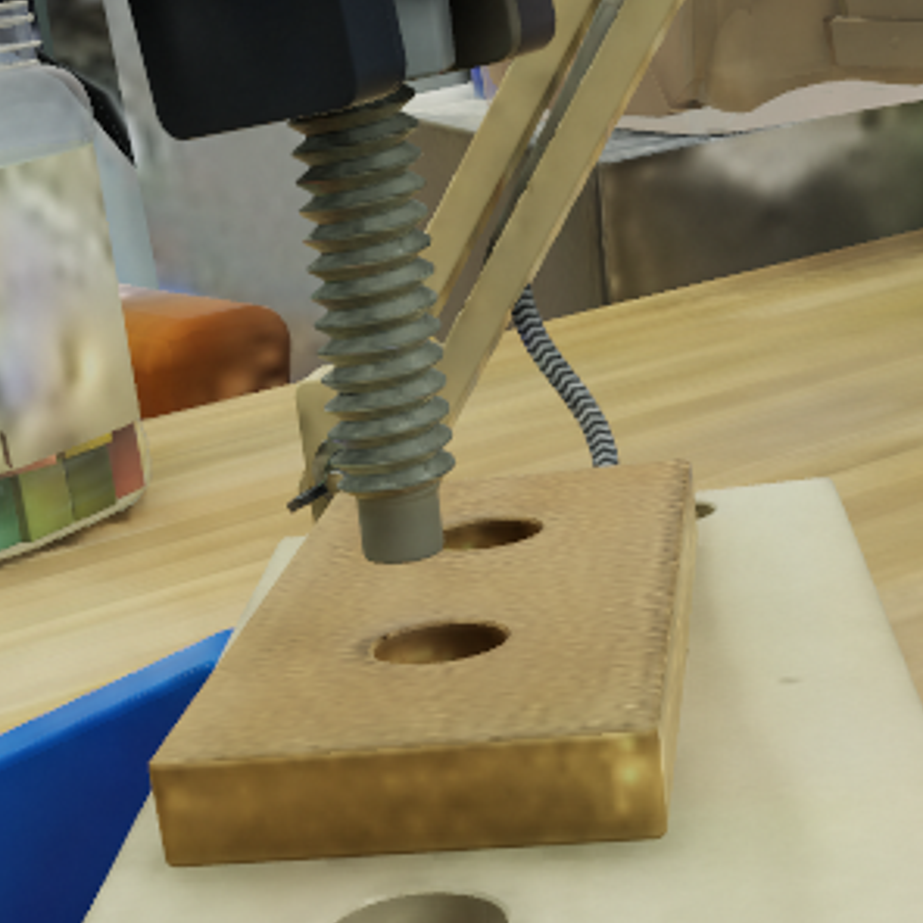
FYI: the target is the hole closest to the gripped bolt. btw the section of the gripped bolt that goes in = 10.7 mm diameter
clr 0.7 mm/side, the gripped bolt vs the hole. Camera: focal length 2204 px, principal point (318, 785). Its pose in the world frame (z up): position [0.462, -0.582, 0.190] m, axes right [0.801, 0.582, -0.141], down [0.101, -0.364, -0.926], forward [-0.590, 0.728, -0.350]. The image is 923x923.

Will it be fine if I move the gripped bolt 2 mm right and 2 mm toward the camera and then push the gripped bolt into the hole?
Yes. It's already straight, so go ahead.

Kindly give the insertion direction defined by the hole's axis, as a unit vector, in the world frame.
[0.00, 0.00, -1.00]

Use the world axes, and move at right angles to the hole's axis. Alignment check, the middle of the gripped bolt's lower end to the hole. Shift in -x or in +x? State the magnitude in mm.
+x, 3 mm

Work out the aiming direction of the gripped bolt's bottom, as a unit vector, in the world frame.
[-0.02, 0.00, -1.00]

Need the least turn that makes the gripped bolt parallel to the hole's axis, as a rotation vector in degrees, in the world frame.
[0, -1, 0]
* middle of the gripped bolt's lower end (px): (404, 554)
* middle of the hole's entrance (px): (439, 641)
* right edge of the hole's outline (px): (507, 632)
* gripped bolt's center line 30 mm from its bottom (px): (364, 216)
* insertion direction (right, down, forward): [0.14, 0.93, 0.35]
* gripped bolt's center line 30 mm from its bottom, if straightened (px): (359, 216)
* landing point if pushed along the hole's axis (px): (415, 637)
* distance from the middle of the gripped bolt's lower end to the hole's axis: 3 mm
